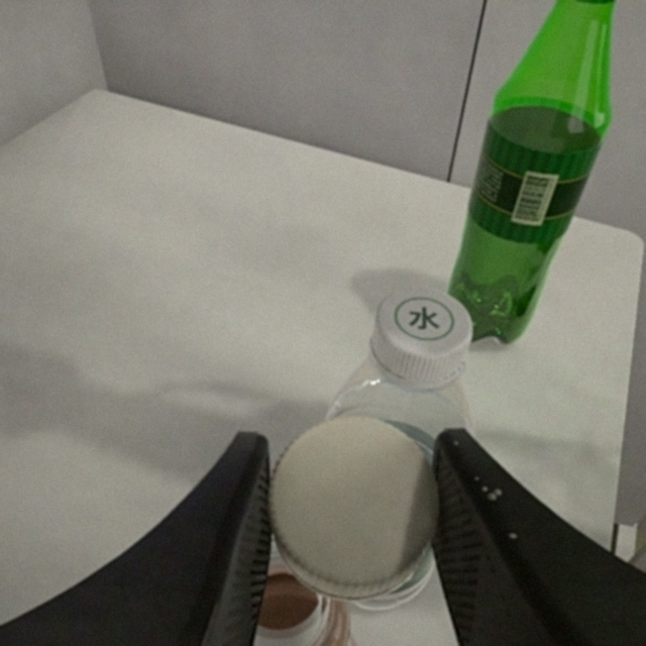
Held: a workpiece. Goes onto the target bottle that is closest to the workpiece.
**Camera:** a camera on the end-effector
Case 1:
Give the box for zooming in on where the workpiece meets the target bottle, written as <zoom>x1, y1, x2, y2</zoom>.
<zoom>130, 266, 510, 646</zoom>
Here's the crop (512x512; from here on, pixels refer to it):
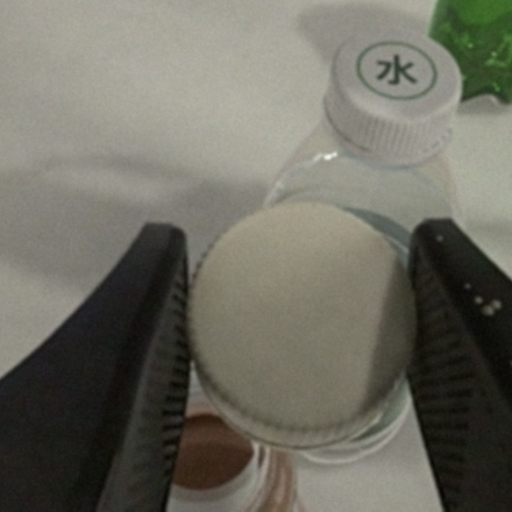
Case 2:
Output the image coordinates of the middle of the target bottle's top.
[201, 427]
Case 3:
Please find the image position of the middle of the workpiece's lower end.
[297, 337]
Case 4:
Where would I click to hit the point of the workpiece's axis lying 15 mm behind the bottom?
[300, 306]
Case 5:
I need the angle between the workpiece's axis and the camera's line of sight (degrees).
15.0°
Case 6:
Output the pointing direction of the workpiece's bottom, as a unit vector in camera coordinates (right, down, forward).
[0.01, 0.54, 0.84]
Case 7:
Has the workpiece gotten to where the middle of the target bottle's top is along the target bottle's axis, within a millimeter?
no
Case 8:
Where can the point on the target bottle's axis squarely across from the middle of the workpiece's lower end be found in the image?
[197, 333]
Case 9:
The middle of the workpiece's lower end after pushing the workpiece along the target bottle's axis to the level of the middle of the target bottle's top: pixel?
[284, 430]
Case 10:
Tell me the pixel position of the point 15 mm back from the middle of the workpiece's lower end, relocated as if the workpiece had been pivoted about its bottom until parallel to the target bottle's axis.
[305, 285]
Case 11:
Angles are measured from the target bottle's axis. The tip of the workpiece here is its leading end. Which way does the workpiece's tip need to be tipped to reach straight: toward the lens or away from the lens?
Toward the lens, by 11.6°.
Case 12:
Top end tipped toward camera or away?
toward
